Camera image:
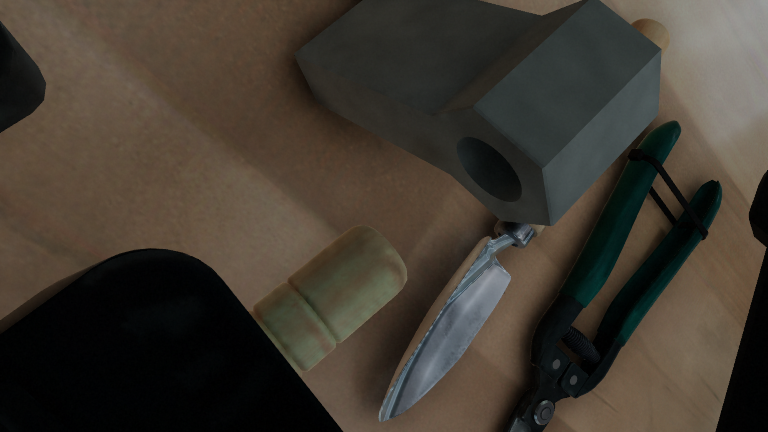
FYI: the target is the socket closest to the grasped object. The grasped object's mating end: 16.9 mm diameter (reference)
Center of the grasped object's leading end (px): (388, 248)
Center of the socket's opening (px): (488, 170)
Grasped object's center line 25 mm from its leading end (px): (294, 326)
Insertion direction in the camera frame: [0.70, -0.66, 0.28]
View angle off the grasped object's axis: 75.8 degrees
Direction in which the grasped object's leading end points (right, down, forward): [0.75, -0.61, 0.27]
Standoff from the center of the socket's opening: 27.8 mm
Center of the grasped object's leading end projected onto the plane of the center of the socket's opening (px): (474, 165)
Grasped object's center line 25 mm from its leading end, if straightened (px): (300, 332)
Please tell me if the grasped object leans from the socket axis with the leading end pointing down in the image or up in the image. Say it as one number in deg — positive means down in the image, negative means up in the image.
3.9
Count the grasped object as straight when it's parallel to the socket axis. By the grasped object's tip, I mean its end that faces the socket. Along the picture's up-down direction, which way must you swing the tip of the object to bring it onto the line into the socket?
Upward
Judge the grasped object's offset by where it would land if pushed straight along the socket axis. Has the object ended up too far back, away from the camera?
Yes
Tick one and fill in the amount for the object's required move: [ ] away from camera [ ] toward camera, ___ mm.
Toward camera, 3.2 mm
